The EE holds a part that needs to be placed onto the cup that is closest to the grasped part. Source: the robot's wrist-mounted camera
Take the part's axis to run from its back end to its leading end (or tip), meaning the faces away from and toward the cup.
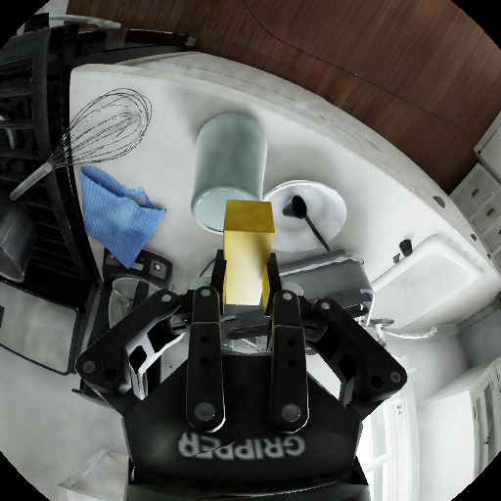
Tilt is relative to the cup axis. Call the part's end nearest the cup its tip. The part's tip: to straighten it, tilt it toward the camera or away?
Toward, by 2.7°.
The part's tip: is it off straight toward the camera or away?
Away, by 2.7°.
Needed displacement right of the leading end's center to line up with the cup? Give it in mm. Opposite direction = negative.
-16
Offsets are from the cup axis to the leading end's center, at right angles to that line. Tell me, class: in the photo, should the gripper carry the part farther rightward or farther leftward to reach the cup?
It should carry it farther leftward.
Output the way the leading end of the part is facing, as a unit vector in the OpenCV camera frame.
[-0.01, -0.75, 0.66]
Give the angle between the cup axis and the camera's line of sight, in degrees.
41.8
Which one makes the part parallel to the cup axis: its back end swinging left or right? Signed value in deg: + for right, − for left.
0.7
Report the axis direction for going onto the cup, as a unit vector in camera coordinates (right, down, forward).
[-0.02, -0.78, 0.62]
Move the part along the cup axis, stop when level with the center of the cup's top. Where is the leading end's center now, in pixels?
(245, 215)
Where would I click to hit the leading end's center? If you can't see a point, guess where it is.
(245, 245)
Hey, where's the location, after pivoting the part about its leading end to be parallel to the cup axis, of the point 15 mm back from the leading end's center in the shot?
(245, 262)
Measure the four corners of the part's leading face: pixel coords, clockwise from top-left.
(226, 198), (271, 200), (258, 278), (227, 276)
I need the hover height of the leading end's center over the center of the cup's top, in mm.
32
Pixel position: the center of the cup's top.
(225, 211)
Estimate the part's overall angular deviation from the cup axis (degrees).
2.8
